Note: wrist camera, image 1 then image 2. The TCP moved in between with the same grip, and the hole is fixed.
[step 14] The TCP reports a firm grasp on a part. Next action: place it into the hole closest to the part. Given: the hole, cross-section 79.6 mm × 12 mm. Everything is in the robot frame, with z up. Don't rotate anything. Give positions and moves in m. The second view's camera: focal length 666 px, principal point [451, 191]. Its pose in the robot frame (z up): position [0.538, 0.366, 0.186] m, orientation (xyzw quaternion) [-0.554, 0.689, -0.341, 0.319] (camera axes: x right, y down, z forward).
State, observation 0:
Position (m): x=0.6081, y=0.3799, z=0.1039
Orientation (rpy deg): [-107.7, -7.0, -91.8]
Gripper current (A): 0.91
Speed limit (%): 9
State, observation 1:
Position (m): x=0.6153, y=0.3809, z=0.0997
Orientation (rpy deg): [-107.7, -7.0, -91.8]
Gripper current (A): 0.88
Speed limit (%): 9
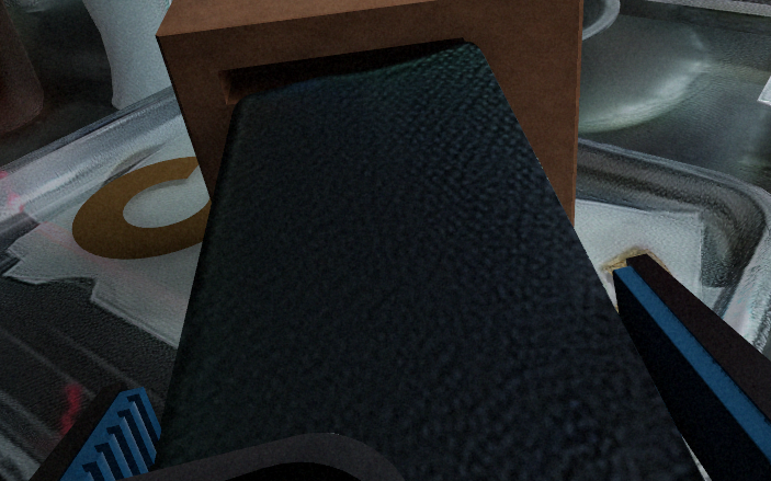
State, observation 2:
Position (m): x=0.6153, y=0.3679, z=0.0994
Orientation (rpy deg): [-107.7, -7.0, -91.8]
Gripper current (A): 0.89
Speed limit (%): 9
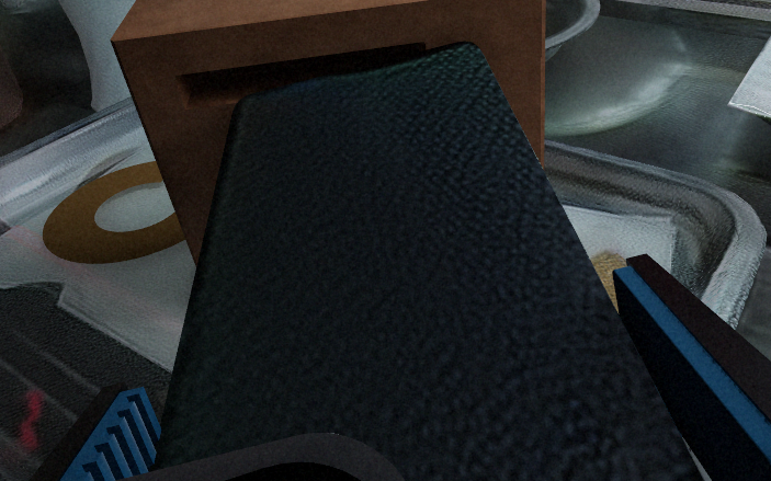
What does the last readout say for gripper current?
0.89 A
